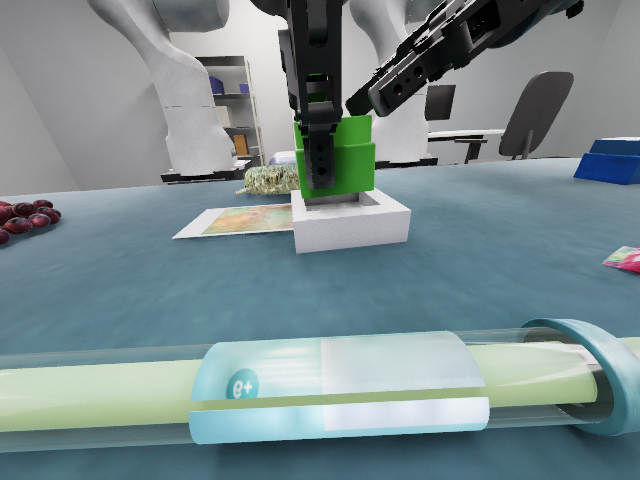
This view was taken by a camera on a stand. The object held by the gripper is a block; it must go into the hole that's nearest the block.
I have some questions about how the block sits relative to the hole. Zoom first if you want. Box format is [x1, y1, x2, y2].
[280, 120, 420, 260]
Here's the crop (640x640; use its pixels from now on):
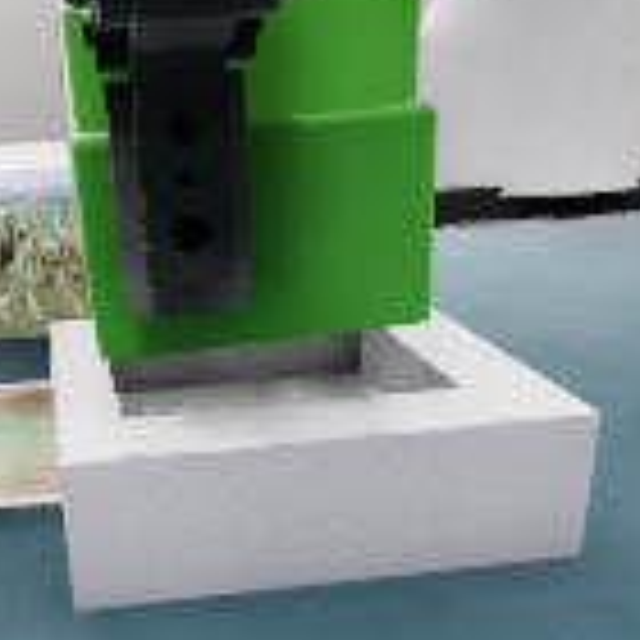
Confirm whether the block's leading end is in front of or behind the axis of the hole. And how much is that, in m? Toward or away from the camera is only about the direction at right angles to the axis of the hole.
Can't tell exactly from this view: somewhere between 0.0060 m in front and 0.0090 m behind. A closer look or another angle would help.
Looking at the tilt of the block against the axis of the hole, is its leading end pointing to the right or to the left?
Right
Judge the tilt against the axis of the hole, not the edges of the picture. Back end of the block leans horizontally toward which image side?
Left
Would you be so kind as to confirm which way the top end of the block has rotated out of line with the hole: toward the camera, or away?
Toward
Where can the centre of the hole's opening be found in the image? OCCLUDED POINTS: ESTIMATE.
(259, 356)
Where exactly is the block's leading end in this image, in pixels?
(238, 300)
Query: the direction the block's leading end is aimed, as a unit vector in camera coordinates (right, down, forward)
[0.08, 0.87, 0.48]
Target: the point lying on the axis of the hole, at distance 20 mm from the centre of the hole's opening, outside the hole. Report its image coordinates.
(258, 263)
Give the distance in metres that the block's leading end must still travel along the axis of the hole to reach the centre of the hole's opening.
0.0124 m
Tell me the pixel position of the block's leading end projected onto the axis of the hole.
(258, 299)
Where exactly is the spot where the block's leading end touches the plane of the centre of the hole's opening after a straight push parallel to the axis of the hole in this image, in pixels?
(240, 357)
